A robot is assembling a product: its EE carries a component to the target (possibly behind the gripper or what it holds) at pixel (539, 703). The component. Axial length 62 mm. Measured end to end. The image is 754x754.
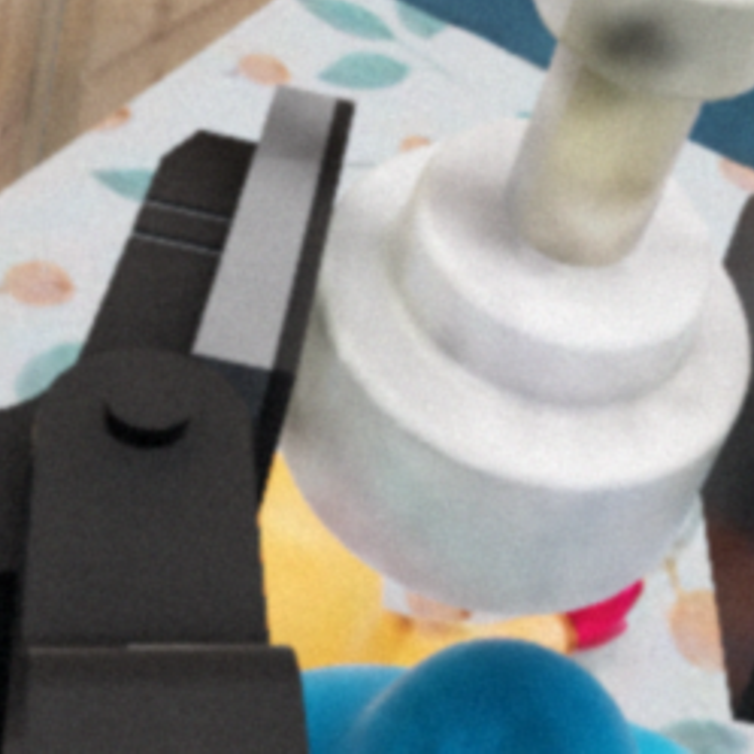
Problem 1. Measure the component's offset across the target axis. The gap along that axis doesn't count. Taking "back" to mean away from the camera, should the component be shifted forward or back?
back
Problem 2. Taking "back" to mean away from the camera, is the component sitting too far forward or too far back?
too far forward
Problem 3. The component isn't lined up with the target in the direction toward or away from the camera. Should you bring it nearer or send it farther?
Farther
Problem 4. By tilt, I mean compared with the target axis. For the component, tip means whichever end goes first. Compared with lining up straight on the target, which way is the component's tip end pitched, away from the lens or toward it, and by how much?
Away from the lens, 7°
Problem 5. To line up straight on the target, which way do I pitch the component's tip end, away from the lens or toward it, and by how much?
Toward the lens, 7°
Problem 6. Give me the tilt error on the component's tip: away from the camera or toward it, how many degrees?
Away from the camera, 7°
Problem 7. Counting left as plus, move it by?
-13.6 mm
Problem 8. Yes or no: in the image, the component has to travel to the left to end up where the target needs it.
No
